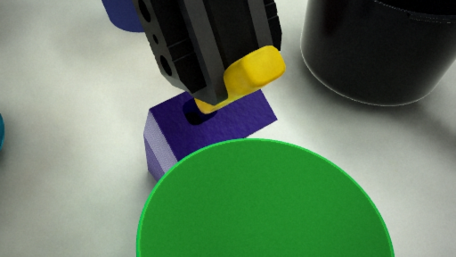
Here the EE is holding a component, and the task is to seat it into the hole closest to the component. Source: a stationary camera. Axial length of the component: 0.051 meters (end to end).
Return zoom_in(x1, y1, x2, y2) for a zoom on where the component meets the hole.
zoom_in(170, 40, 290, 160)
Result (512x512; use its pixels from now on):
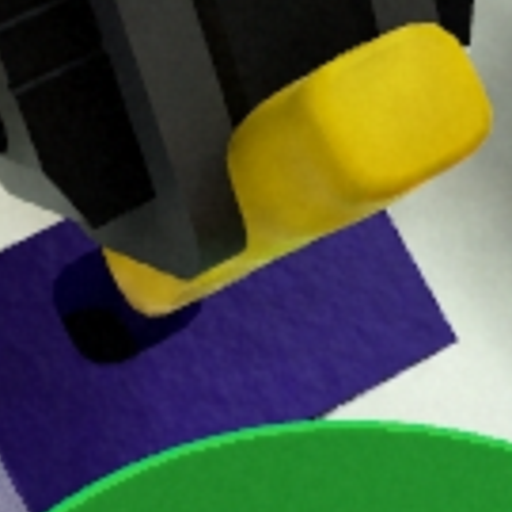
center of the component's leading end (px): (169, 252)
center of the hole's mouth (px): (127, 295)
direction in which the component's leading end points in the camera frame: [-0.32, 0.11, 0.94]
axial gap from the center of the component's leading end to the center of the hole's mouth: 13.3 mm
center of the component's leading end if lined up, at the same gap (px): (154, 259)
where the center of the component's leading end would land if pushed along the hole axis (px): (141, 289)

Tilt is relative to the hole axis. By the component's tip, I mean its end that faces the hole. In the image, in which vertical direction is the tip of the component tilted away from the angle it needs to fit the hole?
Up

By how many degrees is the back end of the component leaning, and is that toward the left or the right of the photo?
4°, toward the right.

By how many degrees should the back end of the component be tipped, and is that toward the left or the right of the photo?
4°, toward the left.

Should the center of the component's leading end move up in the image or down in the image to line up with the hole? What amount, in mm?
down, 0.7 mm

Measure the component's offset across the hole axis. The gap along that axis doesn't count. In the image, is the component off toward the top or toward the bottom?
Top
